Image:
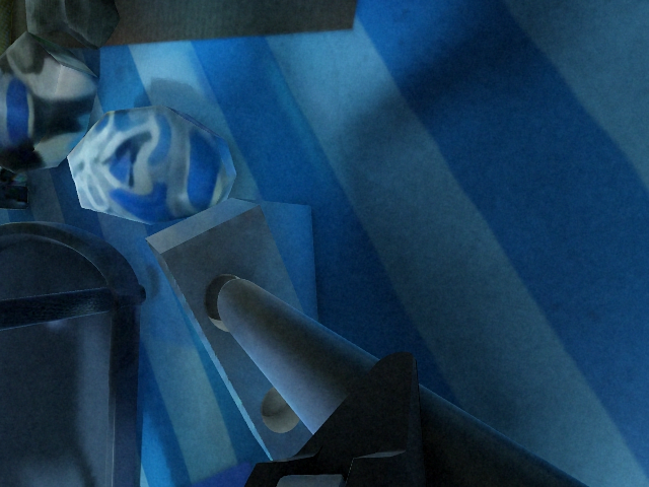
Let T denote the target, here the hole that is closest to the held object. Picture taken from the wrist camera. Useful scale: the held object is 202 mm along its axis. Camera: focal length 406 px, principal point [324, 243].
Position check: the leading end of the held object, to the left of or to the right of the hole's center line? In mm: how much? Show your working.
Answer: Leading end at [244, 309], hole at [230, 303]
Gap along the axis ≈ 16.2 mm
Pushed straight in, it lands at [233, 299]
Its miss has a component of 3.5 px to the right
Scale that way ≈ 1.87 px/mm
Offset = 3.5 / 1.87 = 1.9 mm
Answer: Right, 1.9 mm
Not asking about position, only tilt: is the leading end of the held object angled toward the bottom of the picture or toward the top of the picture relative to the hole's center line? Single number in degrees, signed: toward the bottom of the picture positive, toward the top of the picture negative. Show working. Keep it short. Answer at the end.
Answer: Leading end at [244, 309]
50 mm back along its center line: [276, 337]
If it were straight, that would be at [292, 349]
The difference has a component of 14.8 px toward the top of the picture
At about 2.4 px/mm, that's 14.8 / 2.4 = 6.2 mm
Its back end leans asin(6.2 / 50) = 7° that way, so its leading end points toward the bottom of the picture
Answer: 7
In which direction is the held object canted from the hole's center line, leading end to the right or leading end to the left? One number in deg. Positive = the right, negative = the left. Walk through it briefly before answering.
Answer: Leading end at [244, 309]
50 mm back along its center line: [276, 337]
If it were straight, that would be at [292, 349]
The difference has a component of 14.3 px to the left
At about 2.41 px/mm, that's 14.3 / 2.41 = 5.9 mm
Its back end leans asin(5.9 / 50) = 7° that way, so its leading end points to the right
Answer: 7
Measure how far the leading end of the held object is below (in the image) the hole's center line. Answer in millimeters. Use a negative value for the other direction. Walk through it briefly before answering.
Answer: Leading end at [244, 309], hole at [230, 303]
Gap along the axis ≈ 16.2 mm
Pushed straight in, it lands at [233, 299]
Its miss has a component of 2.9 px toward the top of the picture
Scale that way ≈ 1.81 px/mm
Offset = 2.9 / 1.81 = 1.6 mm
Answer: -1.6
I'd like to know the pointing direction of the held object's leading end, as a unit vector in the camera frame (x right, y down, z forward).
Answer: [-0.42, -0.07, 0.90]
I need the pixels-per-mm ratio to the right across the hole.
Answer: 1.9
